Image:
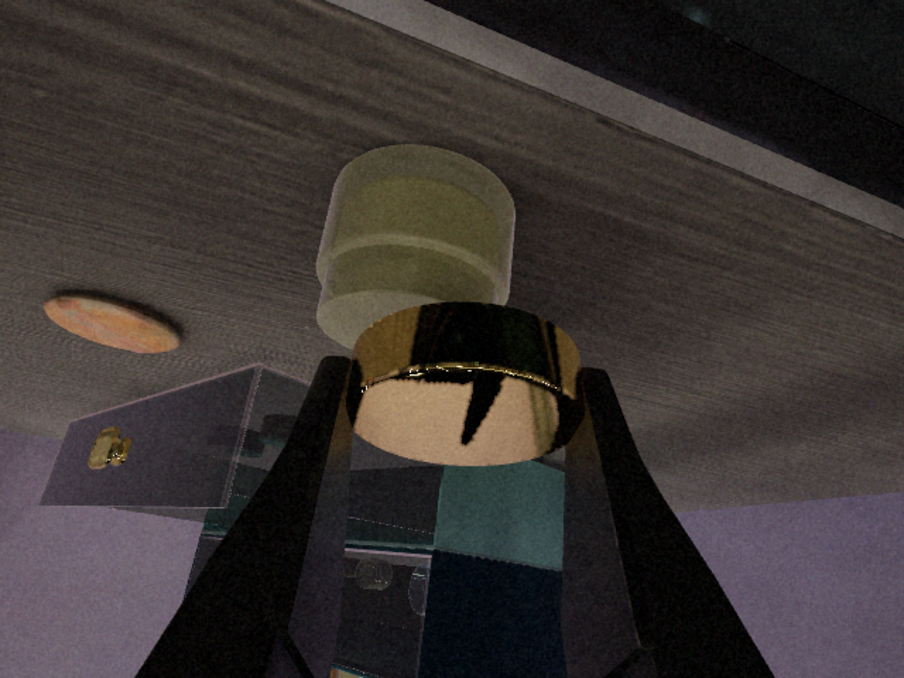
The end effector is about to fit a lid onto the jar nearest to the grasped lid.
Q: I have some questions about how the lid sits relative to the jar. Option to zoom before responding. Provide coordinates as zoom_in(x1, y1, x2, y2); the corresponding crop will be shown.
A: zoom_in(160, 100, 680, 620)
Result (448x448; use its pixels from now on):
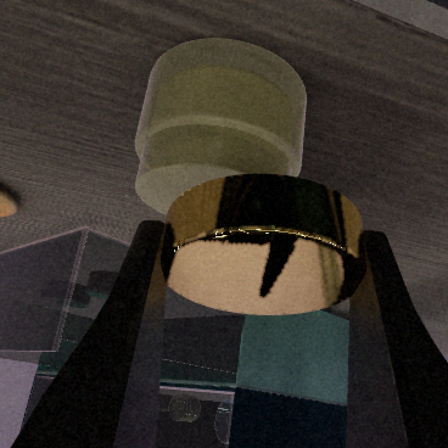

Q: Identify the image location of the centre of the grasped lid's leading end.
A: [263, 229]

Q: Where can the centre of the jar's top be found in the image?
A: [211, 201]

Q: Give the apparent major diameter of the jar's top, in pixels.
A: 155 px

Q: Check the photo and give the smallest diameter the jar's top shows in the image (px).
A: 60 px

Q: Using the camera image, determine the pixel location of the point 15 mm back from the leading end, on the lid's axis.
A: [262, 278]

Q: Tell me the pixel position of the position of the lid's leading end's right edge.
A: [358, 237]

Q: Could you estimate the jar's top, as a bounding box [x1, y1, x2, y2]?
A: [134, 165, 288, 228]

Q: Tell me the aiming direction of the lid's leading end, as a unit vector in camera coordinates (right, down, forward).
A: [0.04, -0.85, 0.53]

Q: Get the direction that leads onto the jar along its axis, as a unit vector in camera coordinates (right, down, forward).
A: [0.11, -0.91, 0.39]

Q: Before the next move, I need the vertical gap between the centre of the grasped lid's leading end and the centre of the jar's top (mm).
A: 11 mm

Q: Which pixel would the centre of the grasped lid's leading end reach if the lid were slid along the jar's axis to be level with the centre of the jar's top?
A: [267, 194]

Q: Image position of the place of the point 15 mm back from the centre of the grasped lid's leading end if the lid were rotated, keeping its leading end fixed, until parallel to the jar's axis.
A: [258, 281]

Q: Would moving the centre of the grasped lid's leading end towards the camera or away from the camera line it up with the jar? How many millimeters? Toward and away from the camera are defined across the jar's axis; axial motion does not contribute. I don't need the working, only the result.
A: away, 11 mm

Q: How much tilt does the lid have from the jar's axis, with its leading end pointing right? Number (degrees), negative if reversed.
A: -3

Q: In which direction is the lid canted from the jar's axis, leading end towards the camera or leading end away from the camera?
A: away

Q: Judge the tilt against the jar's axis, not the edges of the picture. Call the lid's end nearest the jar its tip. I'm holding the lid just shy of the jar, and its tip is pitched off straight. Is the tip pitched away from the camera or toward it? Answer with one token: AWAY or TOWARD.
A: AWAY

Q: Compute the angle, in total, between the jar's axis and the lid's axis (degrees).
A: 10°
